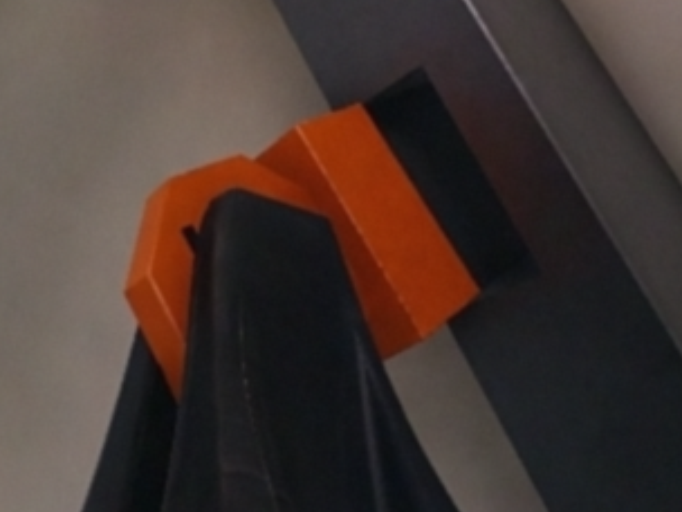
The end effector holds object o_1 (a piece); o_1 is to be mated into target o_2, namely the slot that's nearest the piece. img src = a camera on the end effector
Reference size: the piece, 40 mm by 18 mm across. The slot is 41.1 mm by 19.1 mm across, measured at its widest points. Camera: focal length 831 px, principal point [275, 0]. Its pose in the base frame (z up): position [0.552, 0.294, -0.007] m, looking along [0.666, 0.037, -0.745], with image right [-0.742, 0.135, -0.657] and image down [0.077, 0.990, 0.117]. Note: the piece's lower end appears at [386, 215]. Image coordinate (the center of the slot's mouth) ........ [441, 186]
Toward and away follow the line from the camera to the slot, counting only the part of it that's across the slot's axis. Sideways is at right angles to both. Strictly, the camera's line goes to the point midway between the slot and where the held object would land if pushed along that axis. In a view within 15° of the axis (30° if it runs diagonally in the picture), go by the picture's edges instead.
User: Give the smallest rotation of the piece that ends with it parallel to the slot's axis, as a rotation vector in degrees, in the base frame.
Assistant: [-2, 3, 0]

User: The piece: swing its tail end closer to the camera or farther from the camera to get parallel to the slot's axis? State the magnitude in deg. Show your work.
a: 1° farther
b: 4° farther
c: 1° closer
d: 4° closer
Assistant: Leading end at [386, 215]
50 mm back along its center line: [207, 314]
If it were straight, that would be at [196, 321]
The difference has a component of 13.0 px closer to the camera
At about 4.23 px/mm, that's 13.0 / 4.23 = 3.1 mm
Its tail end leans asin(3.1 / 50) = 4° that way, so its leading end points farther from the camera
Final answer: b

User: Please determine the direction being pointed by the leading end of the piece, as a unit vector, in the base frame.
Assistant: [0.05, 0.03, -1.00]

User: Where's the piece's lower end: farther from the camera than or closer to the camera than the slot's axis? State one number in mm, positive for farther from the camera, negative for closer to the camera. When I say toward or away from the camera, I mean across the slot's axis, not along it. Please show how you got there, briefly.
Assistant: Leading end at [386, 215], slot at [441, 186]
Gap along the axis ≈ 2.2 mm
Pushed straight in, it lands at [392, 211]
Its miss has a component of 54.7 px farther from the camera
Scale that way ≈ 4.21 px/mm
Offset = 54.7 / 4.21 = 13.0 mm
Final answer: 13.0

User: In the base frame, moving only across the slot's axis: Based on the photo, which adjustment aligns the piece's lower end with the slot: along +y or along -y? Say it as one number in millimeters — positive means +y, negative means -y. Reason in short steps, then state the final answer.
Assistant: Move down in the image ≈ 0.2 mm, along [-0.47, 0.88, 0.00]
Move farther from the camera ≈ -13.0 mm, along [0.88, 0.47, 0.00]
y: 0.2 × 0.88 + -13.0 × 0.47 = -5.9 mm
Final answer: -5.9

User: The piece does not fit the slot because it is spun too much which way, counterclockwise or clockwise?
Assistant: counterclockwise

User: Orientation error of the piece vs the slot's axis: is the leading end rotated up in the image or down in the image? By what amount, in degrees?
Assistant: 0°

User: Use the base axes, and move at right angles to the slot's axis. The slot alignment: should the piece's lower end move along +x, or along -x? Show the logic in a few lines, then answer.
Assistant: Move down in the image ≈ 0.2 mm, along [-0.47, 0.88, 0.00]
Move farther from the camera ≈ -13.0 mm, along [0.88, 0.47, 0.00]
x: 0.2 × -0.47 + -13.0 × 0.88 = -11.5 mm
Final answer: -x

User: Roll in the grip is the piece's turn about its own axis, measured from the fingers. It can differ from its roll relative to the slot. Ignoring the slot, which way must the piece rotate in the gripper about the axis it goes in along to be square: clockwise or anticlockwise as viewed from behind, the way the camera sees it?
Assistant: clockwise

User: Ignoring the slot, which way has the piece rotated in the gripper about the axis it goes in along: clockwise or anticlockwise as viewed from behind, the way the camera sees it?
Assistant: anticlockwise

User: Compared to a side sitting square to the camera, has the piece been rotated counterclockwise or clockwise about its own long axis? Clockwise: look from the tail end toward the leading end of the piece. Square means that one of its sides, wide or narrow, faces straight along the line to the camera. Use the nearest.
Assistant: Counterclockwise
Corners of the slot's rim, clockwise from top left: [352, 110], [421, 64], [543, 274], [460, 307]
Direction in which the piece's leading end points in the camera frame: [0.62, -0.08, 0.78]
